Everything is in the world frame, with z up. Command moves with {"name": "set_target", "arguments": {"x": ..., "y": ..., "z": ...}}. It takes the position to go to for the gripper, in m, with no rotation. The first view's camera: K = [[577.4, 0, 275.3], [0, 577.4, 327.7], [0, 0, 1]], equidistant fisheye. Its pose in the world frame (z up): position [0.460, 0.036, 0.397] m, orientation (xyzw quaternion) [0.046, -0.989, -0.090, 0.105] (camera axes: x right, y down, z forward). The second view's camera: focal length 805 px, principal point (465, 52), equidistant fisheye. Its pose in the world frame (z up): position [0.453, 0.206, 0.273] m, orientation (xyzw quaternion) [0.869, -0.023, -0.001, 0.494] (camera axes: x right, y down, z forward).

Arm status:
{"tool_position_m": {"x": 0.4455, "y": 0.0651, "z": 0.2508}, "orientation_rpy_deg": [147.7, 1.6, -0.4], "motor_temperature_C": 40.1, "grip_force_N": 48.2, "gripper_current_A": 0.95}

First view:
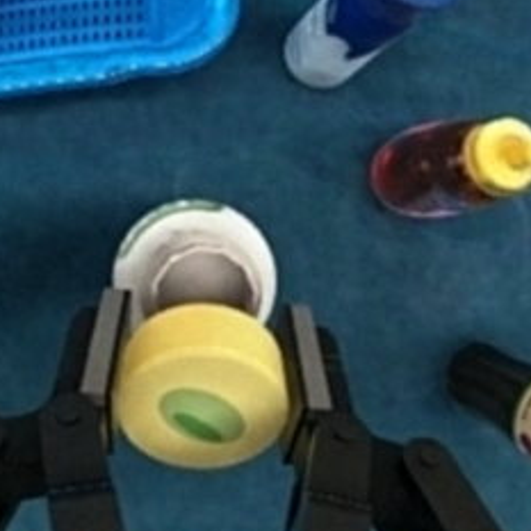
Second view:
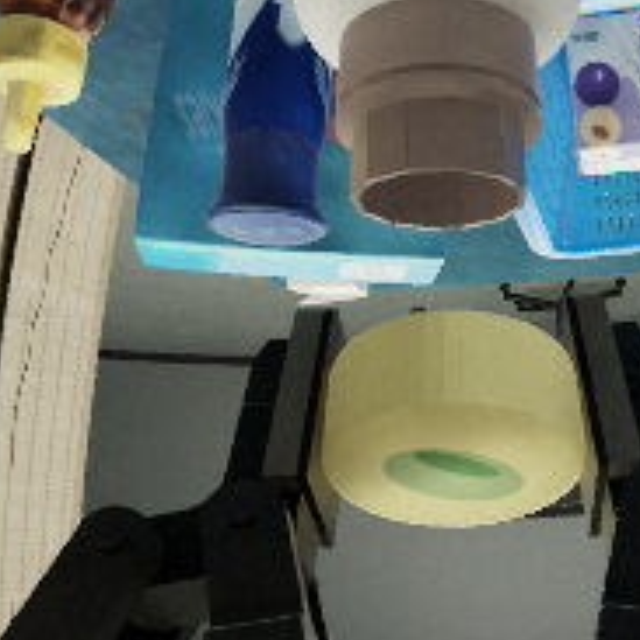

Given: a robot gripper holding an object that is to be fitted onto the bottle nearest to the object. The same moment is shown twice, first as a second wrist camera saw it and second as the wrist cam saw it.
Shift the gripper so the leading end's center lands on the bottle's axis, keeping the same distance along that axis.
{"name": "set_target", "arguments": {"x": 0.4430, "y": 0.0534, "z": 0.2508}}

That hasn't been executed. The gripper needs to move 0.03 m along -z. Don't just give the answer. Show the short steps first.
Now at {"x": 0.4455, "y": 0.0651, "z": 0.2508}
Move by {"x": 0.0000, "y": 0.0000, "z": -0.0300}
x: 0.4455 + 0.0000 = 0.4455
y: 0.0651 + 0.0000 = 0.0651
z: 0.2508 - 0.0300 = 0.2208
So: {"name": "set_target", "arguments": {"x": 0.4455, "y": 0.0651, "z": 0.2208}}
